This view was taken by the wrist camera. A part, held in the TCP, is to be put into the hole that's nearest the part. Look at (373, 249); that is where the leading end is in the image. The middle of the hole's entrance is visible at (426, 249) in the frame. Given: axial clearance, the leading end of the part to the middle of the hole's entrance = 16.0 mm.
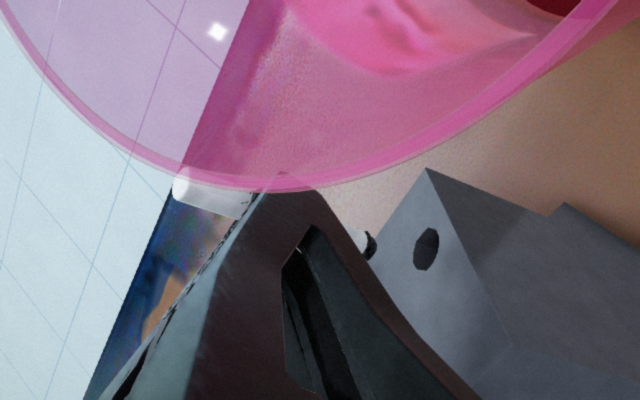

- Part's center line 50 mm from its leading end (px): (189, 186)

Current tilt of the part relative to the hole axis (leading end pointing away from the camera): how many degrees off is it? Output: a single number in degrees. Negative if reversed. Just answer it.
16

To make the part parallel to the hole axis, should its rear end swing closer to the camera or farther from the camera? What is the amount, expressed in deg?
Farther, 16°
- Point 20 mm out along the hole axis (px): (358, 225)
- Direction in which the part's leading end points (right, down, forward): [0.74, 0.28, 0.61]
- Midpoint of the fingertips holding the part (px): (278, 211)

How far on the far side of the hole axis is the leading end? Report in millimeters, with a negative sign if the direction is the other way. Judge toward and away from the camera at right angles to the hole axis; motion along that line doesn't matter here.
-3.2

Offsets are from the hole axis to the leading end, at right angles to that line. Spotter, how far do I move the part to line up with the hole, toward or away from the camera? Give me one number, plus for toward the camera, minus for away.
-3.2 mm
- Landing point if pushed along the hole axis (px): (427, 267)
